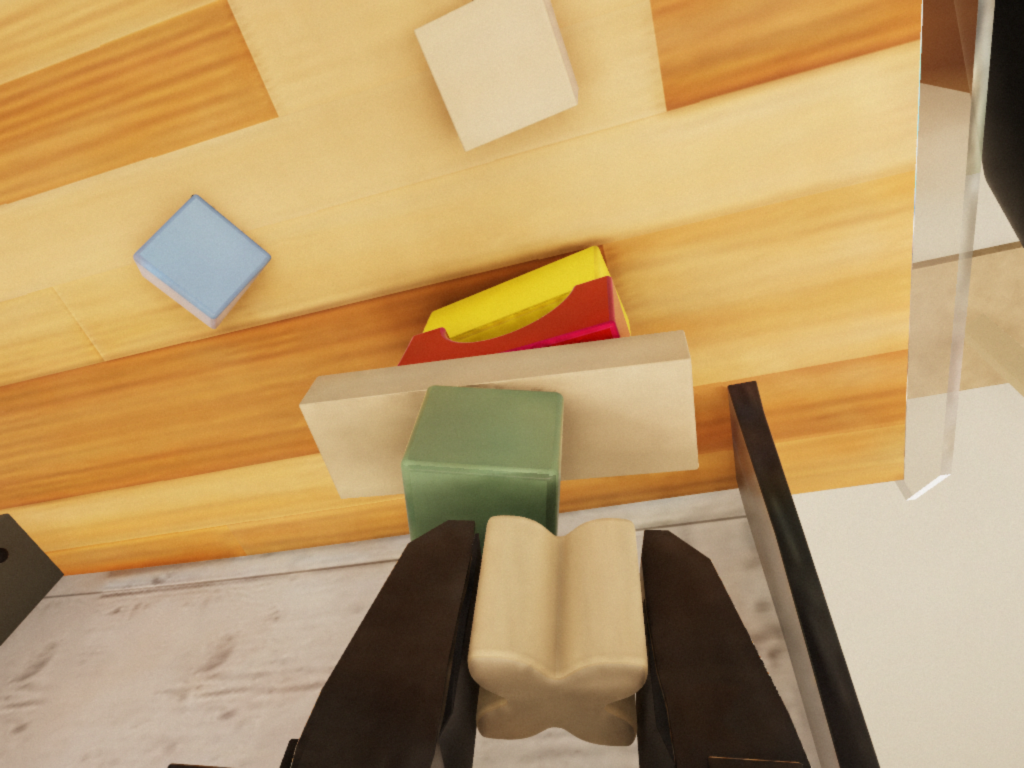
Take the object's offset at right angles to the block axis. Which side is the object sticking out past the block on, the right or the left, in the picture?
right
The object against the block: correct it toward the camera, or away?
away
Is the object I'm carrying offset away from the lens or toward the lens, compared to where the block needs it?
It's offset toward the lens.
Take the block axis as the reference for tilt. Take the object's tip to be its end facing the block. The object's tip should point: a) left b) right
b
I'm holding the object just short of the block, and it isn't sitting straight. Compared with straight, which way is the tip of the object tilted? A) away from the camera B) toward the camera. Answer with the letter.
B
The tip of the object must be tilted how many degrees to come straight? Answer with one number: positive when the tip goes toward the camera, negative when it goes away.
-5°
